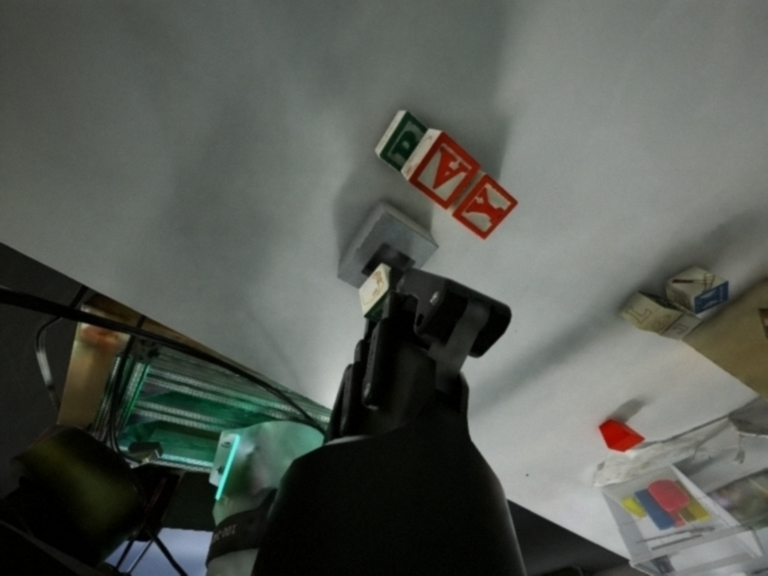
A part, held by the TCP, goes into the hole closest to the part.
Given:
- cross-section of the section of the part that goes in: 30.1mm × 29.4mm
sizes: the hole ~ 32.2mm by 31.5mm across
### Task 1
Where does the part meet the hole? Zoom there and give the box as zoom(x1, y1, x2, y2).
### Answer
zoom(310, 190, 430, 310)
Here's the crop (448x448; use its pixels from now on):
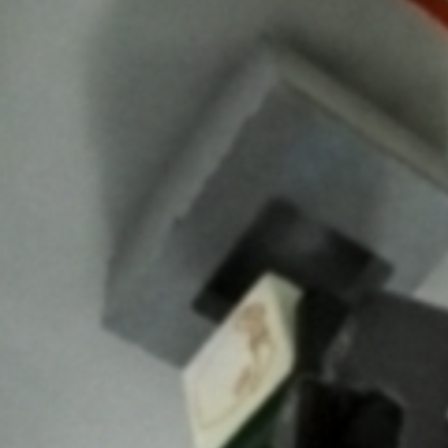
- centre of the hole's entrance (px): (293, 288)
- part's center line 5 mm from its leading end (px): (284, 366)
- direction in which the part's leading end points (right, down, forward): [-0.19, -0.61, 0.77]
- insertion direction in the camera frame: [-0.09, -0.54, 0.84]
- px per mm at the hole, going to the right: 4.8
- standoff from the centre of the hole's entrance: 10.0 mm
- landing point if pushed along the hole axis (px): (274, 327)
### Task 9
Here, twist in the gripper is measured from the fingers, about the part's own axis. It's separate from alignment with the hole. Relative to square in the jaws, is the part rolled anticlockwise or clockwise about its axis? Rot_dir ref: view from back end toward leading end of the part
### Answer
clockwise
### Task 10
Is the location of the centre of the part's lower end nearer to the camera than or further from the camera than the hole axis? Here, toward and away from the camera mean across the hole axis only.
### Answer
further
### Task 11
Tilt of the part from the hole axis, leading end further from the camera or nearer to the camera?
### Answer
nearer
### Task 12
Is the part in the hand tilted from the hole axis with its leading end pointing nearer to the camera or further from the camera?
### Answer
nearer
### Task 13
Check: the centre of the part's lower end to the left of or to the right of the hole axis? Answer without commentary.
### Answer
left
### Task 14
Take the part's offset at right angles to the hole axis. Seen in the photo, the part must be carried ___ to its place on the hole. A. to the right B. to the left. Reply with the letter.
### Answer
A
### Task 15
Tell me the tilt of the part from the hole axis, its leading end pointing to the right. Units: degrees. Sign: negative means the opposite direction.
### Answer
-5
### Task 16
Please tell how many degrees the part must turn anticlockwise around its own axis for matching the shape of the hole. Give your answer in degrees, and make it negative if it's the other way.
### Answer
3
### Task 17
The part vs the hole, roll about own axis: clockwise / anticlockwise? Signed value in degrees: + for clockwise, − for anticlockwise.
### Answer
3
